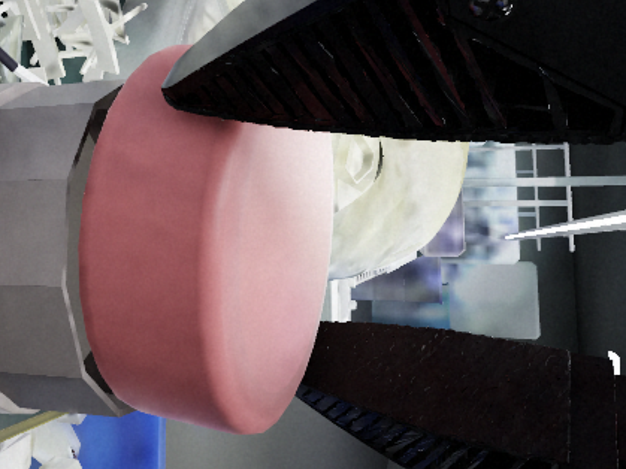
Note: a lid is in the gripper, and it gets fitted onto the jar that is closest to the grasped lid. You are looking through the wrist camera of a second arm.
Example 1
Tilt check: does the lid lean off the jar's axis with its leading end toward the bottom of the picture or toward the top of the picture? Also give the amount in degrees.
5° up
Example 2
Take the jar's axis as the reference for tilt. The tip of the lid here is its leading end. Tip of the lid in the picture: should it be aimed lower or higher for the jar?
lower
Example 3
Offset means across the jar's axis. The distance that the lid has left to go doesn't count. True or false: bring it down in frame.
True
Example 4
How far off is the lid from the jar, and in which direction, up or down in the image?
4.1 mm up
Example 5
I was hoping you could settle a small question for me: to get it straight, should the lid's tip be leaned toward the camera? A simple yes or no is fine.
Yes
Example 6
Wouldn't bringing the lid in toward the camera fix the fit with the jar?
Yes
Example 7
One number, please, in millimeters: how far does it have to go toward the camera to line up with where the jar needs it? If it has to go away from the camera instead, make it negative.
+3.0 mm
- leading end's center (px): x=176, y=225
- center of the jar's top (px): x=143, y=243
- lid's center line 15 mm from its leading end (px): x=239, y=231
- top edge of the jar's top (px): x=145, y=83
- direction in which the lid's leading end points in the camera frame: [-0.90, -0.05, 0.44]
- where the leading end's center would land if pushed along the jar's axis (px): x=148, y=225
